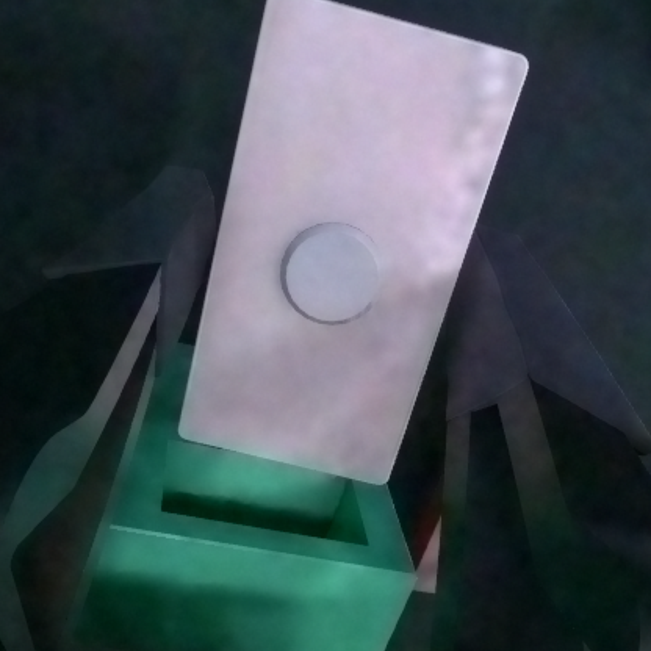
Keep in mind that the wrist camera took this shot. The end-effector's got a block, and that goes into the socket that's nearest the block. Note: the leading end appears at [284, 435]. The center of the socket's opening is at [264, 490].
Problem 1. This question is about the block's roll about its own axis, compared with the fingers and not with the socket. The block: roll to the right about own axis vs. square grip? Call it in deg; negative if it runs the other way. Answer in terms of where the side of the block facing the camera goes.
-5
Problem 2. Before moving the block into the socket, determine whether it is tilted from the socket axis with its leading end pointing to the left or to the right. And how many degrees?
Right, 1°
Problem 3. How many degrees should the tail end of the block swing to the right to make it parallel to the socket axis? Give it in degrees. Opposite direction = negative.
1
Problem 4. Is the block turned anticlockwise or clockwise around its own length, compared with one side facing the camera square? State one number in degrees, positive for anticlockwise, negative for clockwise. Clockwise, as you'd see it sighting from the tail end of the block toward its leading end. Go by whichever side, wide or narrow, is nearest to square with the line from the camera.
2
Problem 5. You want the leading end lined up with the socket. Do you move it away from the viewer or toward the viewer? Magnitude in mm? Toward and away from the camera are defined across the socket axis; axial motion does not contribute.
Away, 11 mm
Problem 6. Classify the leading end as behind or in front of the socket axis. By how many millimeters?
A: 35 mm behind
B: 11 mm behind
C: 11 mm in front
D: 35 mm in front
C
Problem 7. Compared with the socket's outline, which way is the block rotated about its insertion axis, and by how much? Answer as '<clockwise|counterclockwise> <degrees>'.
clockwise 11
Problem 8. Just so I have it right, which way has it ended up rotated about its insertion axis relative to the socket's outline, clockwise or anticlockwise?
Clockwise
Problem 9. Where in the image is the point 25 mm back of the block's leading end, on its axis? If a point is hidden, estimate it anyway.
[319, 313]
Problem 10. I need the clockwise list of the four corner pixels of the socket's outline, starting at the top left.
[167, 439], [349, 472], [369, 546], [160, 511]
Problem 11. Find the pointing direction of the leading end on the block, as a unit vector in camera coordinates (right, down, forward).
[-0.23, 0.84, 0.48]
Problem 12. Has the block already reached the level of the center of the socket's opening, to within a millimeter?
No
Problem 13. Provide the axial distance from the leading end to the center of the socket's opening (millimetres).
20 mm
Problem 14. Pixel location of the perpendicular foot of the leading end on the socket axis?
[289, 409]
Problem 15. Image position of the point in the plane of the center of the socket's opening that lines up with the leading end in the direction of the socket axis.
[257, 520]
